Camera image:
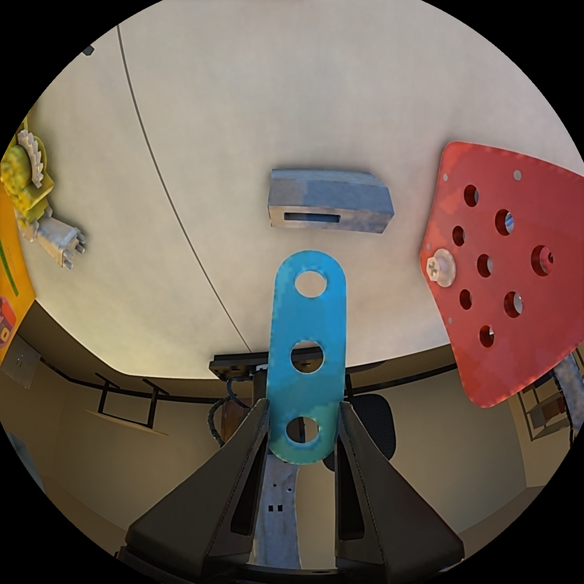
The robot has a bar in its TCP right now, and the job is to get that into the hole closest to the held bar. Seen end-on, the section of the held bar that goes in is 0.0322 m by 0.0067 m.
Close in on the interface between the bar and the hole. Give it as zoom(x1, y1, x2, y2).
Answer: zoom(200, 150, 540, 490)
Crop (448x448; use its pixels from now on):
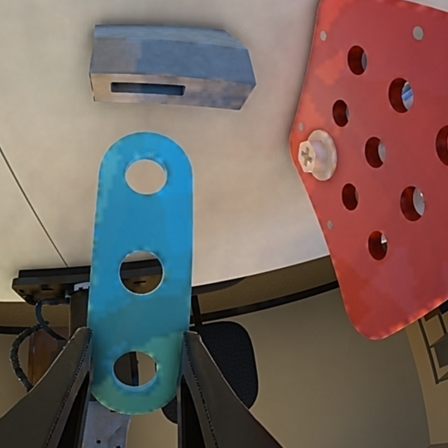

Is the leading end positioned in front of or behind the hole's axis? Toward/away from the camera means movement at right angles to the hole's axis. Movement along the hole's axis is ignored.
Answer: in front

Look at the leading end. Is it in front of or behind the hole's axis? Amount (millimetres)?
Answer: in front, 5.0 mm

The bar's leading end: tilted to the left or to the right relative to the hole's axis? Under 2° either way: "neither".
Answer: neither

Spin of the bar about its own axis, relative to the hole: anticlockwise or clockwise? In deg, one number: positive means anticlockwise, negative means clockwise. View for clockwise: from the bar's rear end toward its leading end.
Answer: 1

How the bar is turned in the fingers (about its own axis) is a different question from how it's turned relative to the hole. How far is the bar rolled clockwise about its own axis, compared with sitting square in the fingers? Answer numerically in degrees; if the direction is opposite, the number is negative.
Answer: 1

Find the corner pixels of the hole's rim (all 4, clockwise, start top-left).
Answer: (110, 82), (186, 85), (183, 95), (110, 92)

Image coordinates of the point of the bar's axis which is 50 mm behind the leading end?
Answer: (141, 266)

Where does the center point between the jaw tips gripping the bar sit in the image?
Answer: (137, 341)

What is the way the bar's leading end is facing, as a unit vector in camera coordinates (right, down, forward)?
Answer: [0.06, -0.95, 0.30]

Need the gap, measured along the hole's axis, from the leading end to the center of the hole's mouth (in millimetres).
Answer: 26.2 mm

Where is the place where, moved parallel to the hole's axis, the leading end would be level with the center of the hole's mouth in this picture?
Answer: (147, 81)

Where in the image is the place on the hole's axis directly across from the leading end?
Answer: (147, 140)

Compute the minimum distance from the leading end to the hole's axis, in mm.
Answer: 5.0 mm

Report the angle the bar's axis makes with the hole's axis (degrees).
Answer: 1°
